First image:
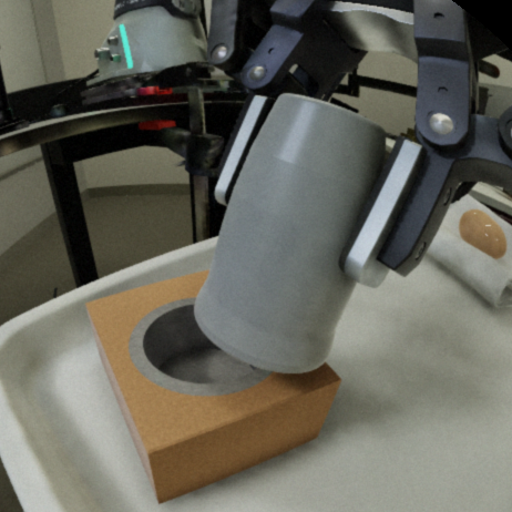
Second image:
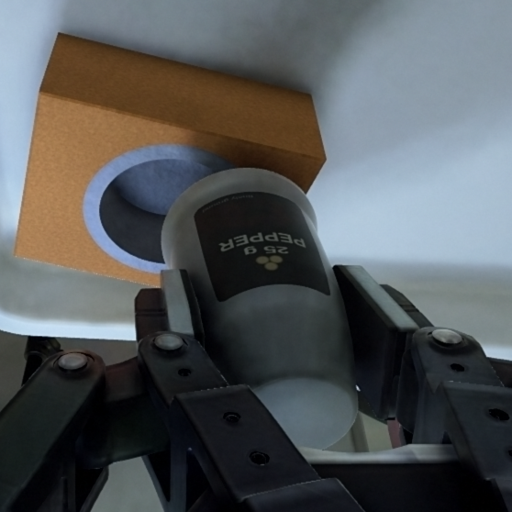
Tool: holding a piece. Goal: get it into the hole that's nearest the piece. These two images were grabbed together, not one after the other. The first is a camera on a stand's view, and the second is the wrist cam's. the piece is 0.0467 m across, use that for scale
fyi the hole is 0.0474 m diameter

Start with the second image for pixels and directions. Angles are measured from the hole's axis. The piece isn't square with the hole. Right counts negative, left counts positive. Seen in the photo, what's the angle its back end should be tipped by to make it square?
6°
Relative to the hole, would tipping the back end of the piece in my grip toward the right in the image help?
No
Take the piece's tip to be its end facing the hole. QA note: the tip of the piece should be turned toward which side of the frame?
Right
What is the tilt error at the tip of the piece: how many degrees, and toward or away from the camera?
10° away from the camera
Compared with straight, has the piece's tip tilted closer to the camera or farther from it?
Farther from the camera.
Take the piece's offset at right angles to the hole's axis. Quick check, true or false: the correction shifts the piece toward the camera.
False
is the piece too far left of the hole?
no
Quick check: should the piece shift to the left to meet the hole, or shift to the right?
It should shift to the left.
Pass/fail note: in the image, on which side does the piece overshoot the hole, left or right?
Right
